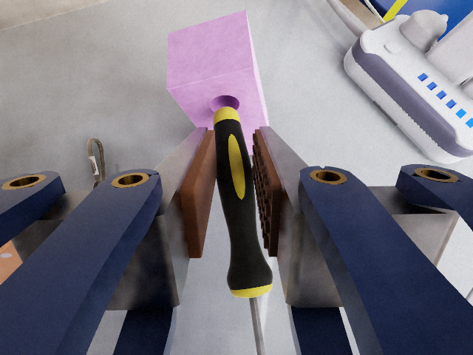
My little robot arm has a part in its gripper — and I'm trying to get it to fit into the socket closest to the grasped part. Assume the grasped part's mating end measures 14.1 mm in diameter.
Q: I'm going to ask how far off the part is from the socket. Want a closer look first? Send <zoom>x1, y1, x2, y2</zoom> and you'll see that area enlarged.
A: <zoom>150, 90, 300, 240</zoom>
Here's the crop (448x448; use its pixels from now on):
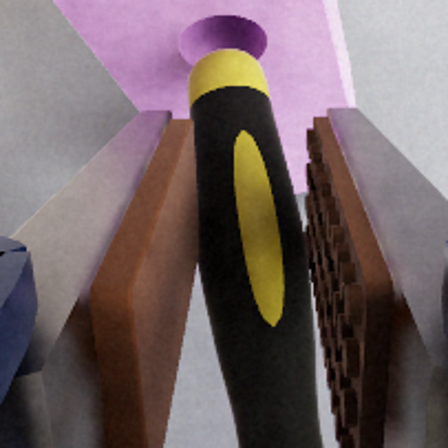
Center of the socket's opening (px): [223, 44]
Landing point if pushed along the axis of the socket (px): [222, 44]
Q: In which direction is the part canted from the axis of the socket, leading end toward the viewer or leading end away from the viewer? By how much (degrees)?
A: 1° away
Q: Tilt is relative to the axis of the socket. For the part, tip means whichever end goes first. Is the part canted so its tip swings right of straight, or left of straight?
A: Left
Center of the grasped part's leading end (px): [223, 63]
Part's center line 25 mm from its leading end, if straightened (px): [233, 196]
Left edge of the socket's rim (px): [178, 48]
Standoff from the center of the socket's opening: 3.9 mm
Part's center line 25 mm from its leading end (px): [243, 194]
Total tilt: 4°
